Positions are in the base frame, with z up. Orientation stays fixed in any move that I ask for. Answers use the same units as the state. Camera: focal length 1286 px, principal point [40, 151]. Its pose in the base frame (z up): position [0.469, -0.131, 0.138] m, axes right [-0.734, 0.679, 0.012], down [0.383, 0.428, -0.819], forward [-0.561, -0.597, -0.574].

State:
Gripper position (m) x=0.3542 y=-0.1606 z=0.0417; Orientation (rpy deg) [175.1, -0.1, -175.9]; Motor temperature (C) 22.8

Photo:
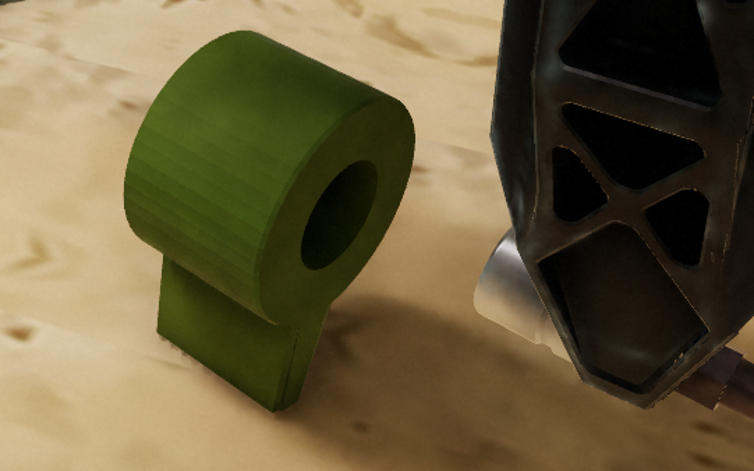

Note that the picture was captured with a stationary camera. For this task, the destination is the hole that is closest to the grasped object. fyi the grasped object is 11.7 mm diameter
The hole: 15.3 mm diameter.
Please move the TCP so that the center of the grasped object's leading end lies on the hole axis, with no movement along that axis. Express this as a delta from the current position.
x=0.0000 y=0.0000 z=-0.0051
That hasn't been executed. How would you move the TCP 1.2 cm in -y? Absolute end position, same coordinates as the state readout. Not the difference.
x=0.3542 y=-0.1726 z=0.0417
